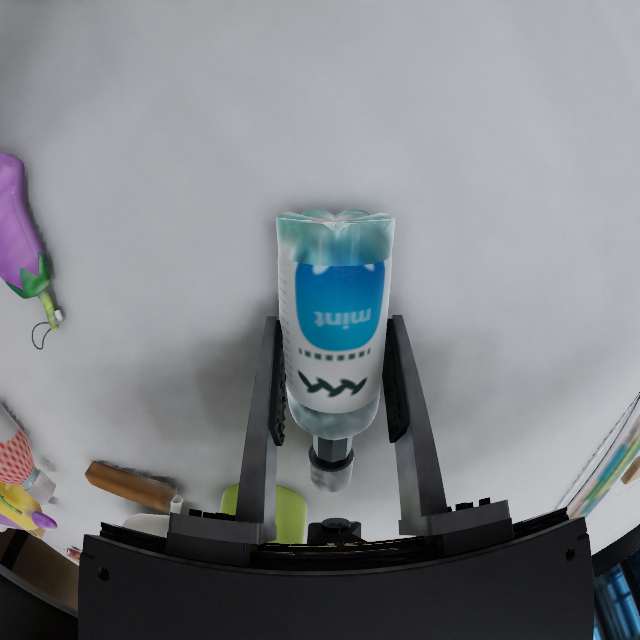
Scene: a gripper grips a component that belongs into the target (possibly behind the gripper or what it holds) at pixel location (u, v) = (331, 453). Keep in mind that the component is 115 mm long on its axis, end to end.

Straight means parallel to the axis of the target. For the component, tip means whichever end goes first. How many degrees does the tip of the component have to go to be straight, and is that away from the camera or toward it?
2°, away from the camera

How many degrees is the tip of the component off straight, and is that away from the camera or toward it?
2°, toward the camera

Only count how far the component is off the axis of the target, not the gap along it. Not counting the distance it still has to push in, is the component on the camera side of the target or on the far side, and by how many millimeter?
On the camera side, 1.9 mm.

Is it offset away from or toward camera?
Toward

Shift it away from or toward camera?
Away
